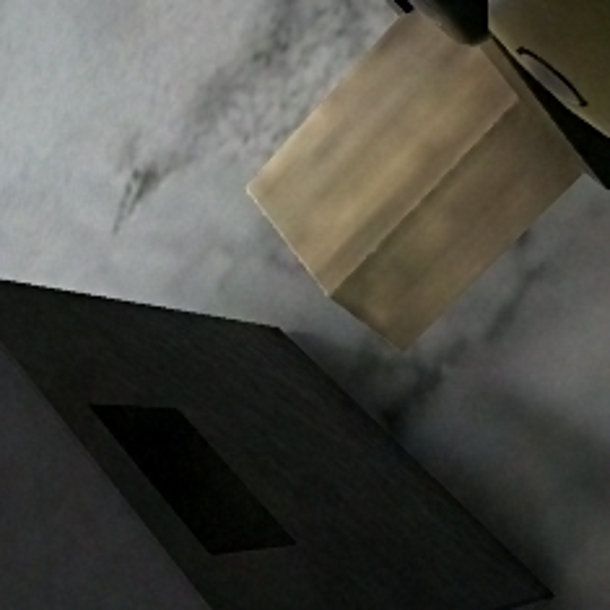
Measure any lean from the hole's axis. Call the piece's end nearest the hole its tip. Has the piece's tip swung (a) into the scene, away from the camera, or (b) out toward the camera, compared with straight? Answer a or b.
b
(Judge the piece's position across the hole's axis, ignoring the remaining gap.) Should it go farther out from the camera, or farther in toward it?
Farther out from the camera, 2 mm.
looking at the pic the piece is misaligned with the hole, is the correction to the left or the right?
to the right
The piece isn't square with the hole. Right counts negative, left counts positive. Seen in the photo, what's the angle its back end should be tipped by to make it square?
10°
